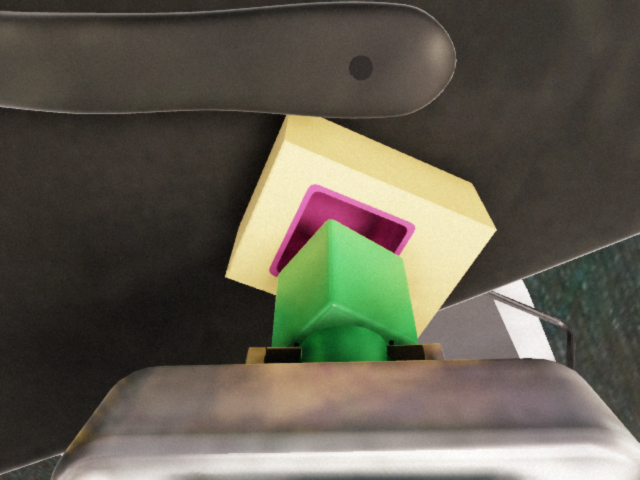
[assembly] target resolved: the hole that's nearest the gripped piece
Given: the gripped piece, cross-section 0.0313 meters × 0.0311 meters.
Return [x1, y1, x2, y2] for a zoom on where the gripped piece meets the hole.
[230, 120, 510, 400]
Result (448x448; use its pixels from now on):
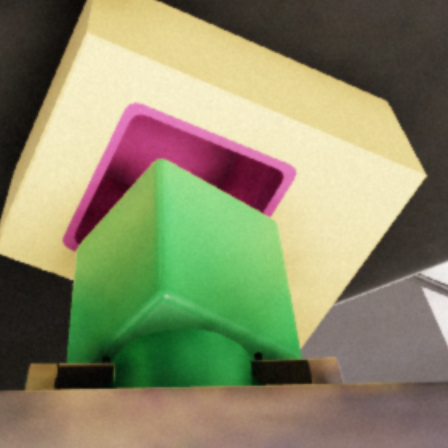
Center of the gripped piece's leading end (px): (176, 235)
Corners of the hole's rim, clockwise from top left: (134, 110), (287, 173), (212, 293), (70, 241)
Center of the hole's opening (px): (176, 208)
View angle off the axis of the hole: 32.9 degrees
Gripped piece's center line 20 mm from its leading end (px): (178, 307)
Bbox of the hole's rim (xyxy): [70, 110, 287, 293]
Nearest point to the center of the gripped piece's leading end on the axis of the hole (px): (177, 223)
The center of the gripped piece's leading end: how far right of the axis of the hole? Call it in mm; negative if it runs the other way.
-0.3
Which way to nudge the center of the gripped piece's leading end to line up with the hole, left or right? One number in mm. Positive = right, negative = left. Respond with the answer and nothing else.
0.3
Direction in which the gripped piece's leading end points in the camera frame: [0.00, -0.65, 0.76]
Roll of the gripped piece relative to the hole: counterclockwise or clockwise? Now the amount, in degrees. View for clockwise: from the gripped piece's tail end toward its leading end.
10.9 degrees clockwise
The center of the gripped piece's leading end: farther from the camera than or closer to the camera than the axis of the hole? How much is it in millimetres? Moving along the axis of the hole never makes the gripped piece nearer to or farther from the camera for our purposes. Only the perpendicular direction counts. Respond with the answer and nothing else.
2.9 mm farther
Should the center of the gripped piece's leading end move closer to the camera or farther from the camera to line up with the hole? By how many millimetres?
2.9 mm closer
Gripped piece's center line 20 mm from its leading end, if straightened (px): (178, 295)
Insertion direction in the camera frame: [0.01, -0.53, 0.85]
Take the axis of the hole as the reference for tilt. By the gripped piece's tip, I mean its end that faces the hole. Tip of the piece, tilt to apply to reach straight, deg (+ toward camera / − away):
-8.5°
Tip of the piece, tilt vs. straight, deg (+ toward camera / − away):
8.5°
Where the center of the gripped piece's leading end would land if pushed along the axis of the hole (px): (175, 219)
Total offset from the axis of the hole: 2.9 mm
